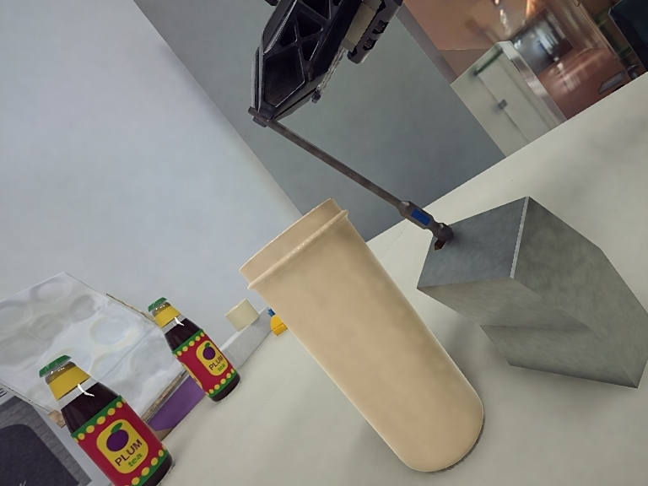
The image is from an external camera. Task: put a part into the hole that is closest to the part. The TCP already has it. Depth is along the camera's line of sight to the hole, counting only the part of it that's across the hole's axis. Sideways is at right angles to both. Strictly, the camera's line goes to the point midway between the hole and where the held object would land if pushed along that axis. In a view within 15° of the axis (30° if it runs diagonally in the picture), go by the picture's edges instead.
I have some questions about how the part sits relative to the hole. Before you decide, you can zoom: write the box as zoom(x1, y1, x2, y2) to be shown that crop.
zoom(390, 190, 490, 290)
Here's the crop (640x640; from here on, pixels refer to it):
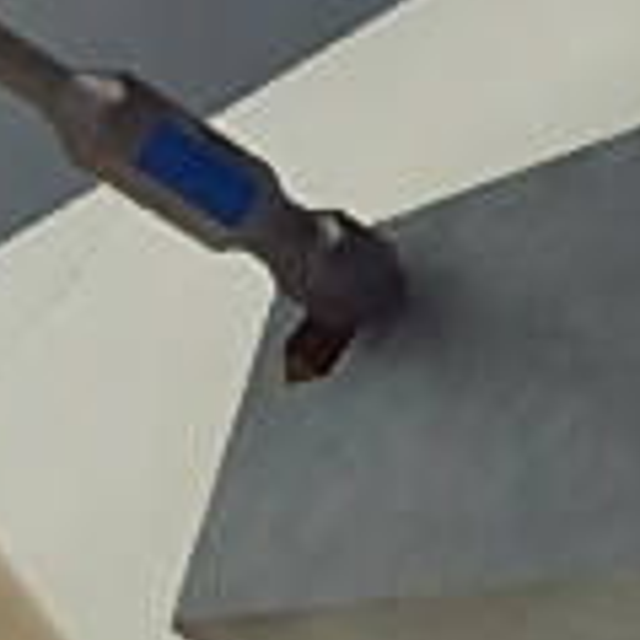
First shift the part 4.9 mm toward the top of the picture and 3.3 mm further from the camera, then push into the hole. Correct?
No. That move goes the wrong way. Shift the part 4.9 mm toward the bottom of the picture and 3.3 mm further from the camera. Then push it straight in.
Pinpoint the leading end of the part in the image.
[376, 293]
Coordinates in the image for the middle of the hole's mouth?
[319, 339]
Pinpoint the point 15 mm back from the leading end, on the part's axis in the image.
[210, 188]
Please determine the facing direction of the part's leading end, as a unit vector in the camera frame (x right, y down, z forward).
[0.85, 0.48, 0.21]
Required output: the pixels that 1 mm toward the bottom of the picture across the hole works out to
14.0
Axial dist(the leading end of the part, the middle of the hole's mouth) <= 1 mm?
Yes
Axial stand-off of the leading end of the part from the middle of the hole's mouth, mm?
0.5 mm
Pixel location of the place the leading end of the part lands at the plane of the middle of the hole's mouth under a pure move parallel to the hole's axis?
[381, 297]
